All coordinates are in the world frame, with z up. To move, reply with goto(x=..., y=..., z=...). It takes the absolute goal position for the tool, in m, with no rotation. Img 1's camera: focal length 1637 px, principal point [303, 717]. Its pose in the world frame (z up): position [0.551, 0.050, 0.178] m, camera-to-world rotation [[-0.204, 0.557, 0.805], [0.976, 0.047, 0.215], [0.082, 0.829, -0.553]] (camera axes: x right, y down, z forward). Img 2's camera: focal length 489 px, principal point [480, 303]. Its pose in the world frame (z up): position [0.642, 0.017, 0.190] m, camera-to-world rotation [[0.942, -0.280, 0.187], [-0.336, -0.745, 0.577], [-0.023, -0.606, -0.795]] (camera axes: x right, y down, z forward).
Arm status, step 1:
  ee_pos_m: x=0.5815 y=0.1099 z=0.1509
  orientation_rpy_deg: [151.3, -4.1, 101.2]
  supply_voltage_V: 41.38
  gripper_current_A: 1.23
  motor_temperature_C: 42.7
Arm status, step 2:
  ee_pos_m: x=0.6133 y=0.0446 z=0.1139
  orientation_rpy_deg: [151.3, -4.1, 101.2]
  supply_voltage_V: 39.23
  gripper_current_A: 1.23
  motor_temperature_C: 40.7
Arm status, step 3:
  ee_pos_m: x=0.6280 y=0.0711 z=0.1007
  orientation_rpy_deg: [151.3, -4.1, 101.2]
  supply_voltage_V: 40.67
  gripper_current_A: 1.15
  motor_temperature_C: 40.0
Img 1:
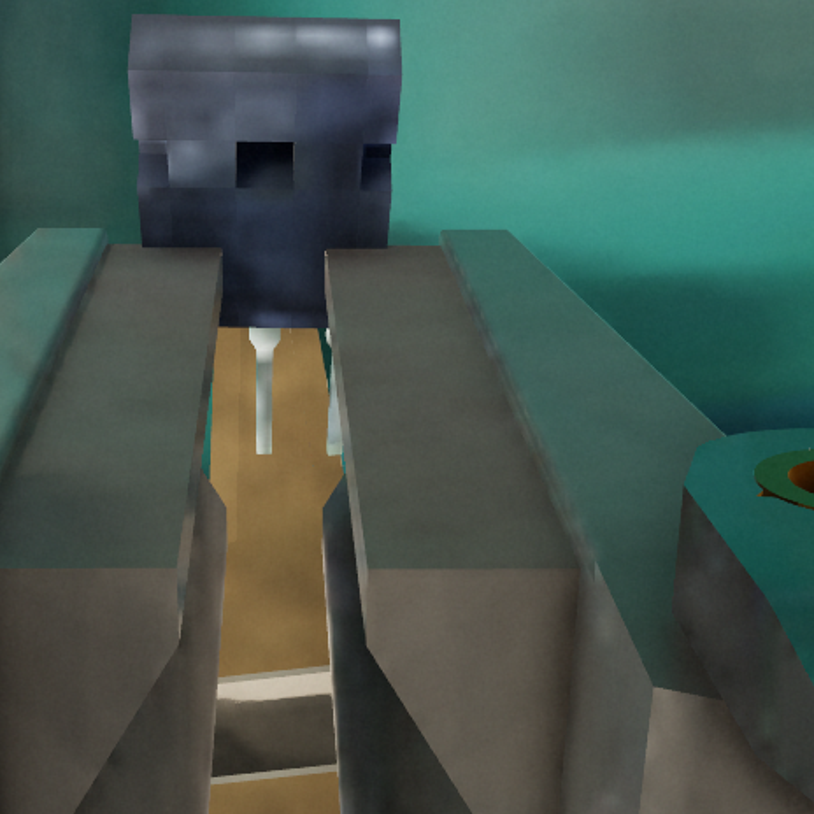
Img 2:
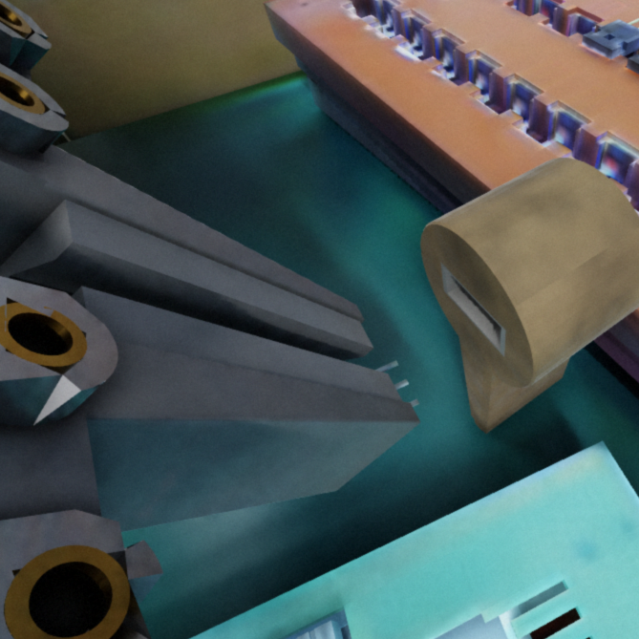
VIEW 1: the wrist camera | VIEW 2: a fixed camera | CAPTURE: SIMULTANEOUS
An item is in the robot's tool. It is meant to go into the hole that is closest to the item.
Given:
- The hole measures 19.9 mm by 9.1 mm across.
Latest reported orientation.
[151.3, -4.1, 101.2]
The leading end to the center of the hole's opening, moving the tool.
goto(x=0.6457, y=0.0760, z=0.1138)
